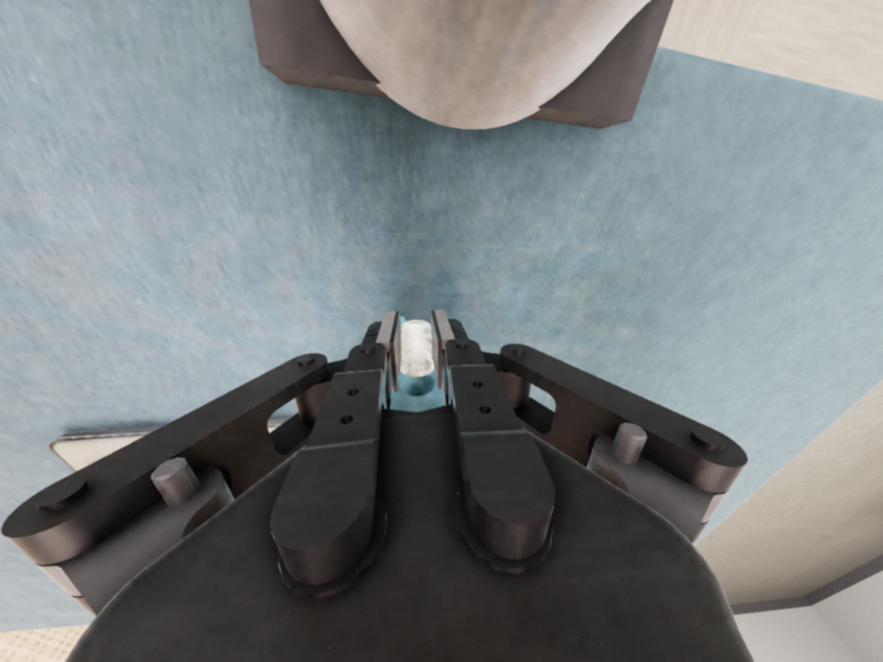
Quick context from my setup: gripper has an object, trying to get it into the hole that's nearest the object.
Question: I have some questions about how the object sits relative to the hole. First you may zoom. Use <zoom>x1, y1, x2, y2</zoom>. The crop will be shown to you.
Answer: <zoom>340, 310, 470, 440</zoom>
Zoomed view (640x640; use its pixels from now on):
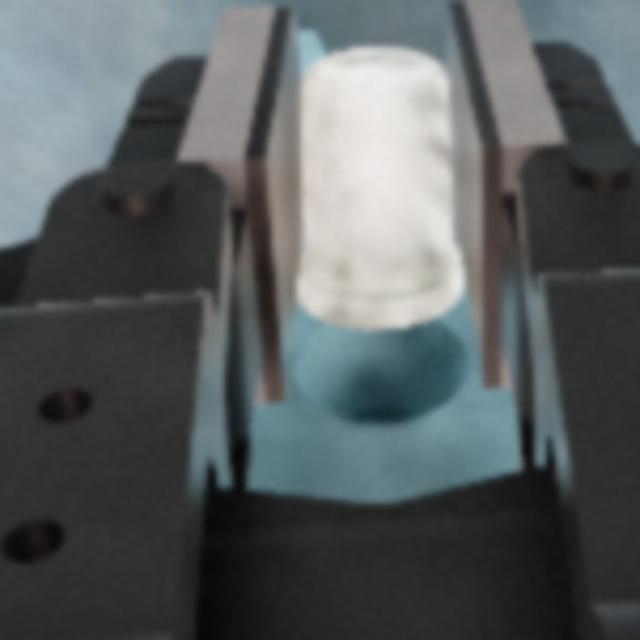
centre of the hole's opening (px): (381, 363)
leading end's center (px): (380, 290)
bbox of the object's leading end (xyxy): [297, 253, 463, 330]
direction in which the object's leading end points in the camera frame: [-0.01, 0.94, 0.33]
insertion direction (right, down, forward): [-0.03, 0.87, 0.49]
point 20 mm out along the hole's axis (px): (378, 197)

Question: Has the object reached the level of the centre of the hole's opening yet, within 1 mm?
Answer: no
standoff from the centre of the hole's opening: 9 mm
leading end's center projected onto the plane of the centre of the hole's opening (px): (382, 361)

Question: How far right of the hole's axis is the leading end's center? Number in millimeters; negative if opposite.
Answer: 0

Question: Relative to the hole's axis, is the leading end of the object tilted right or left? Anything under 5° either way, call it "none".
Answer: none

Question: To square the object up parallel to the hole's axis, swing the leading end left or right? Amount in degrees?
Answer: 0°

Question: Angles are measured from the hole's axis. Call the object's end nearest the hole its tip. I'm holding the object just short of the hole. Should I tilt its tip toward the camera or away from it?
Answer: Away from the camera.
